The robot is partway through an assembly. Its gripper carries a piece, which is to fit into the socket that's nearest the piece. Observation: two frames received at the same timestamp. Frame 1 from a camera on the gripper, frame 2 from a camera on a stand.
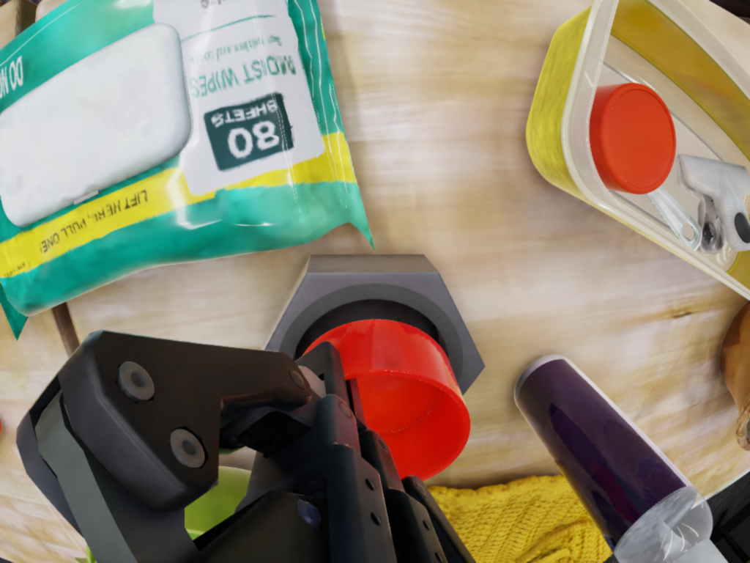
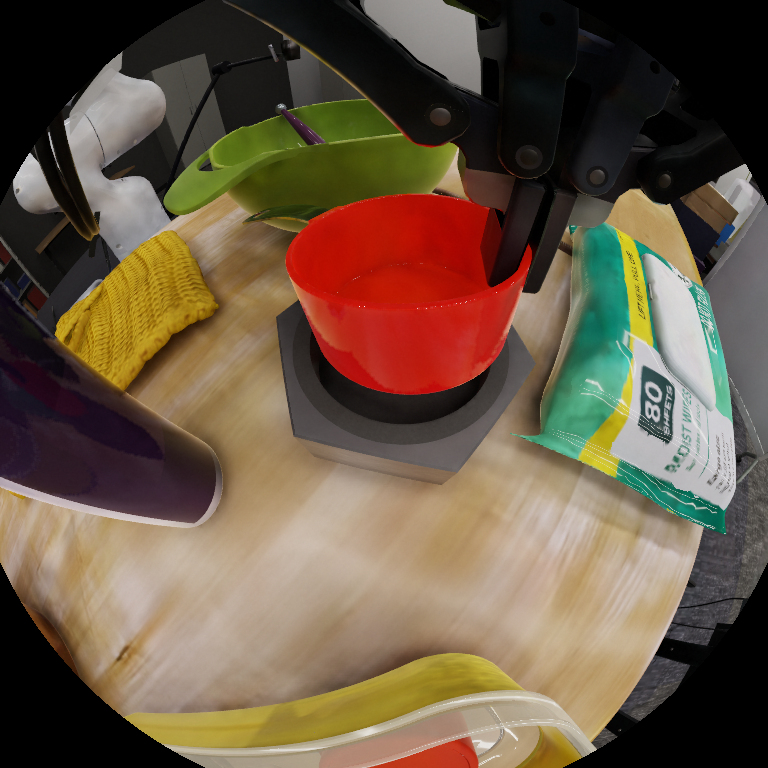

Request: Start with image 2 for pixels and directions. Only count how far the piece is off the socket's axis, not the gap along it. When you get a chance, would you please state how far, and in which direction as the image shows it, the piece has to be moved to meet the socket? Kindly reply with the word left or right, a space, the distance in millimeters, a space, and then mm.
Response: left 3.0 mm

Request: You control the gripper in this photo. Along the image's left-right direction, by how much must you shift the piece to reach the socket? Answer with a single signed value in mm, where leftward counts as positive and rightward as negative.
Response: +3.0 mm

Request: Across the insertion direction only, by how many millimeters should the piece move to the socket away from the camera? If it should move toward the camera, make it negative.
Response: +1.6 mm

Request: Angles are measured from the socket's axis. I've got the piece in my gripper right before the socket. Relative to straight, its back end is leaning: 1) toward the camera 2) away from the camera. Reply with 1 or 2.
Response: 2

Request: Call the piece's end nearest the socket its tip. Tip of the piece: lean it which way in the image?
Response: Left

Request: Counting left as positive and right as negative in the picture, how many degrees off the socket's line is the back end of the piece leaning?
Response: 6°

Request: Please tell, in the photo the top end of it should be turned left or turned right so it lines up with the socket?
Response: right
